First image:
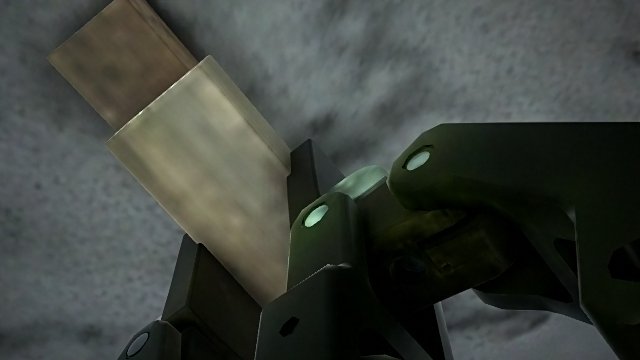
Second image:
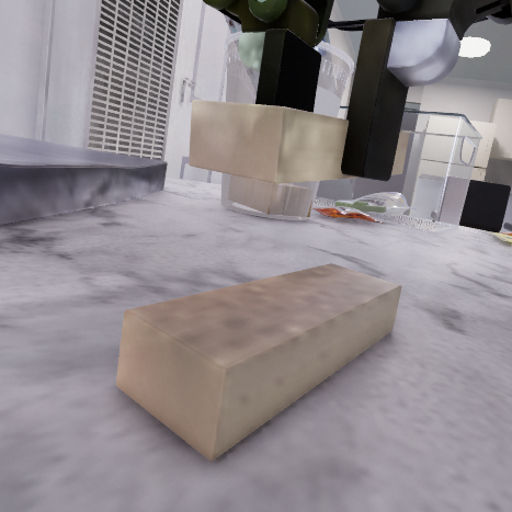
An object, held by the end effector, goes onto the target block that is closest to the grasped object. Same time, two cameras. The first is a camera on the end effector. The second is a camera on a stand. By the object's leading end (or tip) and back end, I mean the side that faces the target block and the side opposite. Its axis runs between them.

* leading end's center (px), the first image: (278, 218)
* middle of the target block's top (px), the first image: (188, 141)
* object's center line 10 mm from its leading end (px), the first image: (276, 236)
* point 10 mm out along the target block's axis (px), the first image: (183, 155)
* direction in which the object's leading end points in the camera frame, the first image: [0.00, -0.33, 0.95]
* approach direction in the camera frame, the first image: [-0.07, -0.40, 0.91]
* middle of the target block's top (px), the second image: (300, 294)
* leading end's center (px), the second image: (318, 171)
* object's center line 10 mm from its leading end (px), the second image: (323, 136)
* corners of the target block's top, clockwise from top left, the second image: (120, 308), (330, 262), (404, 285), (225, 372)
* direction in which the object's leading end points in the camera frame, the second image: [-0.11, 0.97, 0.22]
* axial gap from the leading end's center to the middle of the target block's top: 0.0295 m
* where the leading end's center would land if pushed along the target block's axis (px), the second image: (301, 268)
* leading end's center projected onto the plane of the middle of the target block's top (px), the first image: (276, 168)
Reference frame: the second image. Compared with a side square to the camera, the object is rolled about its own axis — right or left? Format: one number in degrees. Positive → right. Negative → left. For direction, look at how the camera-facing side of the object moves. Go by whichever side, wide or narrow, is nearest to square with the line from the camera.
-30
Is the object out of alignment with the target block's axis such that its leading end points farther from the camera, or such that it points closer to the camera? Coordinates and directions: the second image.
farther
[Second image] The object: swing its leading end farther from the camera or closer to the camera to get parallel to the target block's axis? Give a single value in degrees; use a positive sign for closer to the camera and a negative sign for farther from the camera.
5
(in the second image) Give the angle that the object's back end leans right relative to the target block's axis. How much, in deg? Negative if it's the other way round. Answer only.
-3
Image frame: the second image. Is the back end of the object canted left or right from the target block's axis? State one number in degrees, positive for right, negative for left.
-3
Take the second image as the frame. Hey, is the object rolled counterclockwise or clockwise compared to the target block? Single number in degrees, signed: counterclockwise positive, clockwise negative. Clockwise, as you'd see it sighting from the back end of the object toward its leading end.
1
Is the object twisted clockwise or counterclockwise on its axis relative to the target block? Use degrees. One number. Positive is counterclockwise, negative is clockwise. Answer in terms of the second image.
1
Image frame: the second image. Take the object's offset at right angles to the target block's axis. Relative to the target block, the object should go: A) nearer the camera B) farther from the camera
A
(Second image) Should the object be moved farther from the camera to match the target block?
No
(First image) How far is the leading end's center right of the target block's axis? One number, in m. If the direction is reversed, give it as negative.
0.0238
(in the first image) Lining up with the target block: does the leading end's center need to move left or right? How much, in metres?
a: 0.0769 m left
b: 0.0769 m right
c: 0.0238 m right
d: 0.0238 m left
d
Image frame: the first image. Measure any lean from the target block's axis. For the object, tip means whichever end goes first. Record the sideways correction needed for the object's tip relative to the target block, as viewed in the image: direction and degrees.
Left, 5°
